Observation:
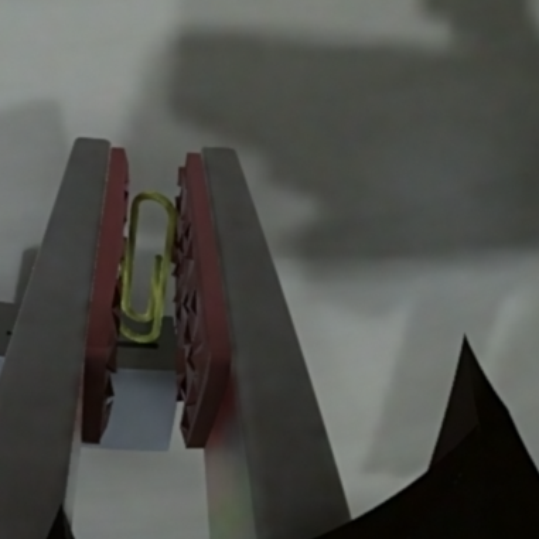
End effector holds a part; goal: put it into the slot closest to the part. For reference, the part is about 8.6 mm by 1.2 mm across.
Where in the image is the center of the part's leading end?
x=134, y=339
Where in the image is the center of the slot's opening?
x=133, y=344
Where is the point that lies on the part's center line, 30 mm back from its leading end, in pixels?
x=150, y=208
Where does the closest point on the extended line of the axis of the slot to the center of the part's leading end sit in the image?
x=134, y=333
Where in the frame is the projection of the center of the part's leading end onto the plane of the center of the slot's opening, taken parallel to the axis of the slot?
x=133, y=350
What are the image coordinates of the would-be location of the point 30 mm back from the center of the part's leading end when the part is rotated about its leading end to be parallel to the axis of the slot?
x=151, y=185
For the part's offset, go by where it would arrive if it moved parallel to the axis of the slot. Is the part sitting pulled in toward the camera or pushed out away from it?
Pulled in toward the camera, 2 mm.
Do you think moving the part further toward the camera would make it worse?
Yes
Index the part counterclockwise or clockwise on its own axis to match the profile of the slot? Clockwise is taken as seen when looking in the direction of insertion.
Counterclockwise
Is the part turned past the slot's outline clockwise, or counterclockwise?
clockwise
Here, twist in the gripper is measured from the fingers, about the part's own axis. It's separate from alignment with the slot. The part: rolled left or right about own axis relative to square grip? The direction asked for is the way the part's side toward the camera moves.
Left
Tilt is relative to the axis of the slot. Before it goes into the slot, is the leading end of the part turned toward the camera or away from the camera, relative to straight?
away
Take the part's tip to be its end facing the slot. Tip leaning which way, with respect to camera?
Away from the camera.
